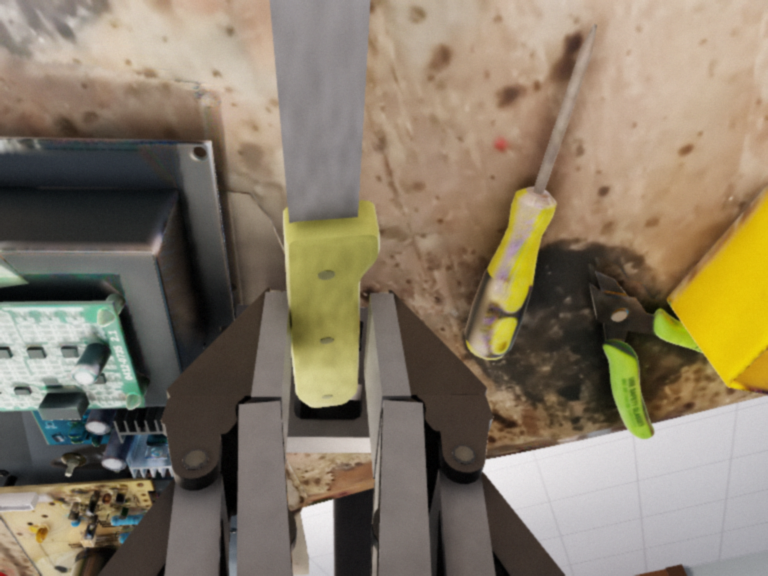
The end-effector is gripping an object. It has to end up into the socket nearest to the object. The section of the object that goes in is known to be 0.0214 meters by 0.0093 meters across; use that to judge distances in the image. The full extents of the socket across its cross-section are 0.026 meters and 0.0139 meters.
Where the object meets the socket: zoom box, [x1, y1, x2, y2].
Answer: [250, 310, 380, 440]
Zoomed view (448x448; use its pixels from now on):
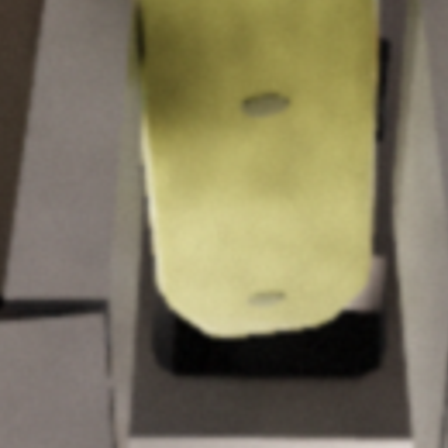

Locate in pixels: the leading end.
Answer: (266, 297)

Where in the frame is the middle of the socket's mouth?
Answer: (270, 316)

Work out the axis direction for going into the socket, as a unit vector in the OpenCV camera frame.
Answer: [-0.07, 0.39, 0.92]

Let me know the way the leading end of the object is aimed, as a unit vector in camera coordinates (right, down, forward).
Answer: [-0.08, 0.50, 0.86]

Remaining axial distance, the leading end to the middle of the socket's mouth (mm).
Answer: Unclear from nearly end-on: about 0 to 18 mm. A side view would settle it.

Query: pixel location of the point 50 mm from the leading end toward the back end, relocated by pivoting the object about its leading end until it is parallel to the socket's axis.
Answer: (252, 170)

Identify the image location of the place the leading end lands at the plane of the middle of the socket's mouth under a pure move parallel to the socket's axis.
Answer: (268, 318)

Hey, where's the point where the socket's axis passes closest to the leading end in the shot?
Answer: (268, 296)

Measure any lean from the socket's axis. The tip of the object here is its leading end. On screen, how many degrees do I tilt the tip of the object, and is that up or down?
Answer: 7°, up

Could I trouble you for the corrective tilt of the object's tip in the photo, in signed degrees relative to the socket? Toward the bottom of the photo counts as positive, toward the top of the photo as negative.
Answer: -7°

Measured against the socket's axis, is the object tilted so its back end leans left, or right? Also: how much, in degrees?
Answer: Right, 1°

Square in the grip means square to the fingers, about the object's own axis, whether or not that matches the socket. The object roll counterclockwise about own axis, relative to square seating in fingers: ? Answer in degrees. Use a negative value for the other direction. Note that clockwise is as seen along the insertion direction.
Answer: 6

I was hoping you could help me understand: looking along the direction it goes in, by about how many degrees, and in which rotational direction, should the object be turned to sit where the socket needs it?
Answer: 8° clockwise

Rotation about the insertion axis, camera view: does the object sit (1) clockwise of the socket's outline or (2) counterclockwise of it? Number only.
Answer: 2

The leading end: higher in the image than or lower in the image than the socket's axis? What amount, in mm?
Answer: 0 mm
